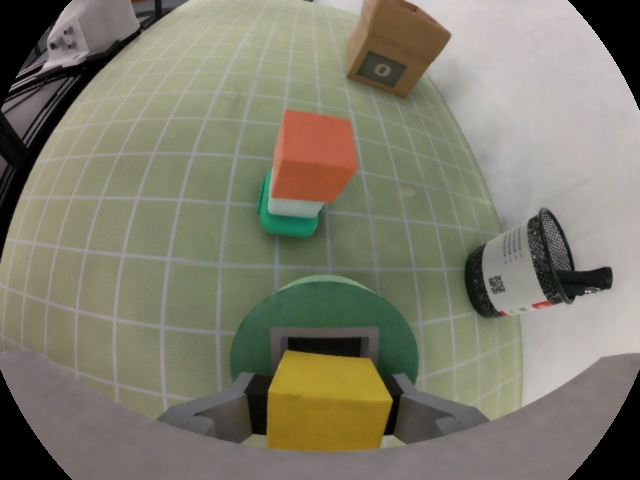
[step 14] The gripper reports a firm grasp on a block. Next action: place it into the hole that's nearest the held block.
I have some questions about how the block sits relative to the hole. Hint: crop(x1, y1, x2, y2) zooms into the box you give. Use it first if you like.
crop(230, 270, 440, 480)
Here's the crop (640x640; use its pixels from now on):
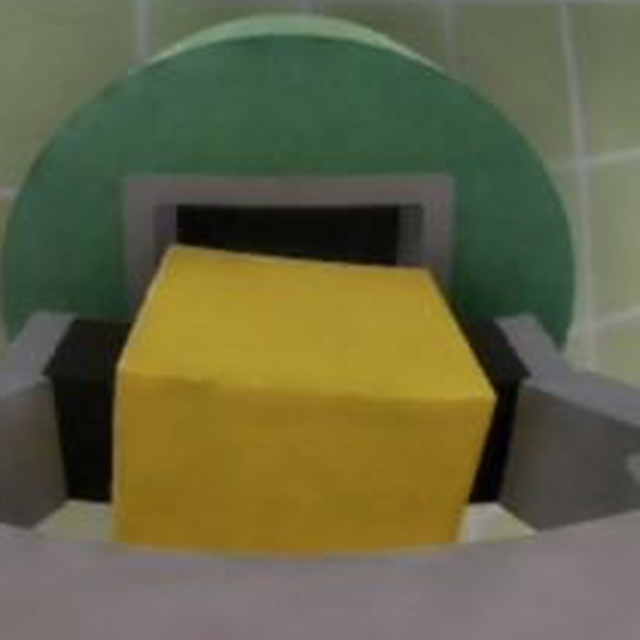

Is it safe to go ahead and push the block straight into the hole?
No. Turn the block 6.3° counterclockwise, as seen from its tail end. Shift the block 0.0064 m towards the camera. Then push it straight in.

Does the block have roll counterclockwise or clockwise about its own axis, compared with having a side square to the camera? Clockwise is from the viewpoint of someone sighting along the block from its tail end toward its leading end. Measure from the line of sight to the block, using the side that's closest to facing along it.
Clockwise

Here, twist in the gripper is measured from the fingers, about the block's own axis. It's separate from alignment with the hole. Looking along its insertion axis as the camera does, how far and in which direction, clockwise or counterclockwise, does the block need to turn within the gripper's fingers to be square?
It needs to turn 5.9° counterclockwise in the fingers.

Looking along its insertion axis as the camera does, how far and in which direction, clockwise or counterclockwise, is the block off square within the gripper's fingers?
It's 5.9° clockwise off square in the fingers.

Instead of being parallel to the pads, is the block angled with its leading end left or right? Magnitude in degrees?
0.9° right
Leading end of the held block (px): (283, 369)
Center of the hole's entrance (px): (287, 327)
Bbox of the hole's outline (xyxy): [151, 202, 425, 427]
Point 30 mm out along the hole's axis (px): (286, 463)
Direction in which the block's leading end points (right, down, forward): [0.02, 0.10, 1.00]
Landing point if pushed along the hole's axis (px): (284, 367)
